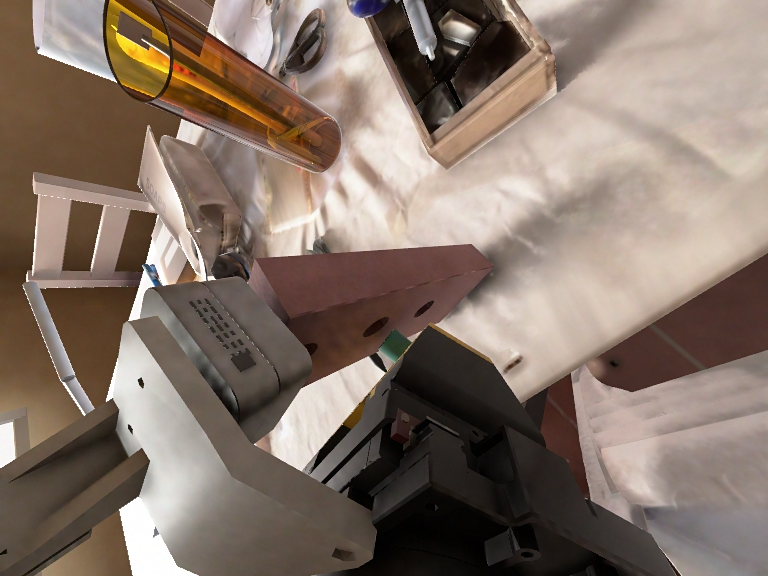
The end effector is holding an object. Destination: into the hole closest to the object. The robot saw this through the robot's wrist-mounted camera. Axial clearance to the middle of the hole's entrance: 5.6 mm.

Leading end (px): [386, 338]
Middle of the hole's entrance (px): [376, 327]
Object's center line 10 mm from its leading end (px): [400, 349]
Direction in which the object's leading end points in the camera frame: [-0.78, -0.61, 0.11]
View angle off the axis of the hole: 74°
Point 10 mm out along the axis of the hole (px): [387, 342]
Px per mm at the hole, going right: 1.9
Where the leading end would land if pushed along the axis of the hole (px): [380, 330]
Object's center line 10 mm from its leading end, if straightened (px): [396, 352]
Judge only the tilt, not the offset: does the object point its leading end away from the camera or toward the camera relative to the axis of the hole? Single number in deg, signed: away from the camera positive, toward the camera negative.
-14
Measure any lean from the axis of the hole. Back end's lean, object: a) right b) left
a
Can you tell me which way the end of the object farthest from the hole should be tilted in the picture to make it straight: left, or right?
Left
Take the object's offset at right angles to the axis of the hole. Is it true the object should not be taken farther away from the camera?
Yes
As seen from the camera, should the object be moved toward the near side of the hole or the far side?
near
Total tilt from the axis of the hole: 20°
